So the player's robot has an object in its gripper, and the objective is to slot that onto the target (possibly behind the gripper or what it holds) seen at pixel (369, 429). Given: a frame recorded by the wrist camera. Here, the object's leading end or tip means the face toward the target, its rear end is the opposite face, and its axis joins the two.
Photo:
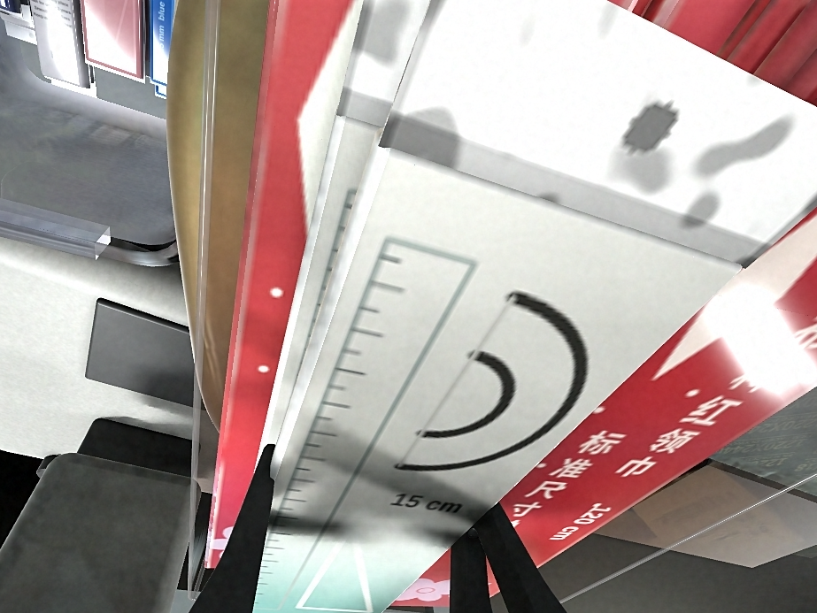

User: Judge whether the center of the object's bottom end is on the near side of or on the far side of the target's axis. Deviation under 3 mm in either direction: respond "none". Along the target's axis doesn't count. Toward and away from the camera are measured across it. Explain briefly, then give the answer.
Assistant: Leading end at (372, 488), target at (369, 429)
Gap along the axis ≈ 15.5 mm
Pushed straight on, it lands at (370, 443)
Its miss has a component of 14.4 px to the far side
Scale that way ≈ 1.76 px/mm
Offset = 14.4 / 1.76 = 8.2 mm
=> Far side
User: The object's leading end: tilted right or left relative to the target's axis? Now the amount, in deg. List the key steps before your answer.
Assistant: Leading end at (372, 488)
10 mm back along its center line: (373, 521)
If it were straight, that would be at (373, 521)
The difference has a component of 0.4 px right
At about 3.54 px/mm, that's 0.4 / 3.54 = 0.1 mm
Its rear end leans asin(0.1 / 10) = 1° that way, so its leading end points left
=> 1 deg left
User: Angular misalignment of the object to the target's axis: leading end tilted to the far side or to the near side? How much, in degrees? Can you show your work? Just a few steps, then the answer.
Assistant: Leading end at (372, 488)
10 mm back along its center line: (373, 521)
If it were straight, that would be at (373, 521)
The difference has a component of 0.6 px to the near side
At about 1.51 px/mm, that's 0.6 / 1.51 = 0.4 mm
Its rear end leans asin(0.4 / 10) = 2° that way, so its leading end points to the far side
=> 2 deg to the far side
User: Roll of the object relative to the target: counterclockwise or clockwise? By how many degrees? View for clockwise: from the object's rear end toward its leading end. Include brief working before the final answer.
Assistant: Across its leading end, its midline runs from (265, 474) to (466, 501)
Matched to the target, that would run from (265, 476) to (468, 499)
So it's rolled about 2° clockwise
=> 2 deg clockwise
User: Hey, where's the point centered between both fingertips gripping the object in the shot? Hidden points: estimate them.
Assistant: (375, 466)
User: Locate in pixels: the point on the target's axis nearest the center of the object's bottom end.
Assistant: (371, 474)
